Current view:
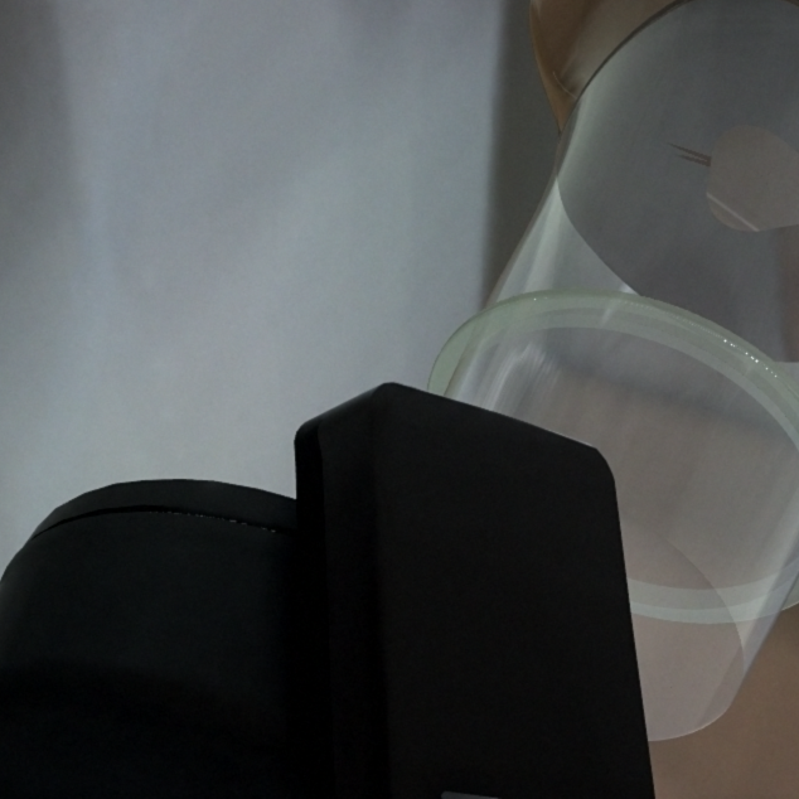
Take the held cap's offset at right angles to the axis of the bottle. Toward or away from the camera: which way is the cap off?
Toward the camera
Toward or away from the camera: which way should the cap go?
Away from the camera
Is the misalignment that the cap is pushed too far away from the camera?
No
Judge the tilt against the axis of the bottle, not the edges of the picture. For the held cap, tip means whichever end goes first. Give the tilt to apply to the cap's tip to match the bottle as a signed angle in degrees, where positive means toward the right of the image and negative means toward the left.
+9°
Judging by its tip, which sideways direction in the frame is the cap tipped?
Left
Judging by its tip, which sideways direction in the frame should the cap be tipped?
Right
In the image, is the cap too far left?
Yes
